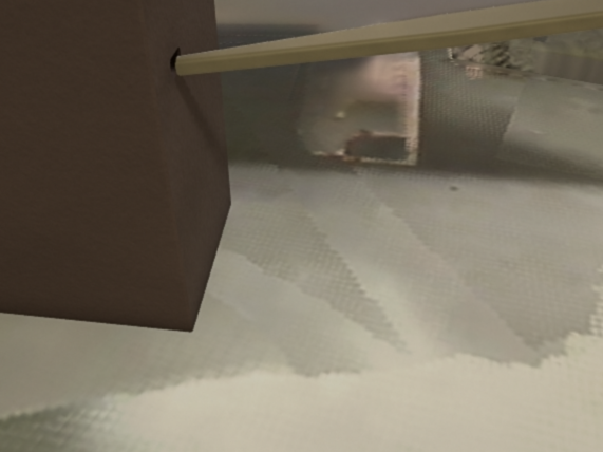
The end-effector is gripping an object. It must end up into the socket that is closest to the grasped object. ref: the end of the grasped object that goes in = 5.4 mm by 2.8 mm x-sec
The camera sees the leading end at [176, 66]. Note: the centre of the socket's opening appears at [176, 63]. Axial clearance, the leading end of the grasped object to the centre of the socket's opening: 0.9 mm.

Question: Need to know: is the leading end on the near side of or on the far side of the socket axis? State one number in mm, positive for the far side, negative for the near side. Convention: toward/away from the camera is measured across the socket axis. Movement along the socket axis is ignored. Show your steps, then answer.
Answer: Leading end at [176, 66], socket at [176, 63]
Gap along the axis ≈ 0.9 mm
Pushed straight in, it lands at [171, 66]
Its miss has a component of 5.0 px to the near side
Scale that way ≈ 1.79 px/mm
Offset = 5.0 / 1.79 = 2.8 mm
=> -2.8

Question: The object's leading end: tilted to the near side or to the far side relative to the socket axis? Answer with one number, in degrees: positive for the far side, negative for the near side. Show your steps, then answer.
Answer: If it were straight, the object would be seen about 74° from end-on
It's seen about 82° from end-on
Its back end leans 82 - 74 = 8° to the far side, so its leading end points to the near side
=> -8

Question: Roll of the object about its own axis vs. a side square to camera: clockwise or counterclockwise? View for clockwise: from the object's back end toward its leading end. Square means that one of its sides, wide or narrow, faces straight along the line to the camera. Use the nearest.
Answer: counterclockwise

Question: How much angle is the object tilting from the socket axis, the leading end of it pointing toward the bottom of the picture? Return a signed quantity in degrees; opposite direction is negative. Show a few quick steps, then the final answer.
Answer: Leading end at [176, 66]
50 mm back along its center line: [499, 23]
If it were straight, that would be at [514, 69]
The difference has a component of 48.0 px toward the top of the picture
At about 7.01 px/mm, that's 48.0 / 7.01 = 6.8 mm
Its back end leans asin(6.8 / 50) = 8° that way, so its leading end points toward the bottom of the picture
=> +8

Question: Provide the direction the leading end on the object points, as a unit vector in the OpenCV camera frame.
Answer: [-0.99, 0.11, 0.08]

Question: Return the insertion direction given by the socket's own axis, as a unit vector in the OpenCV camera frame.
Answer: [-0.98, -0.05, 0.19]
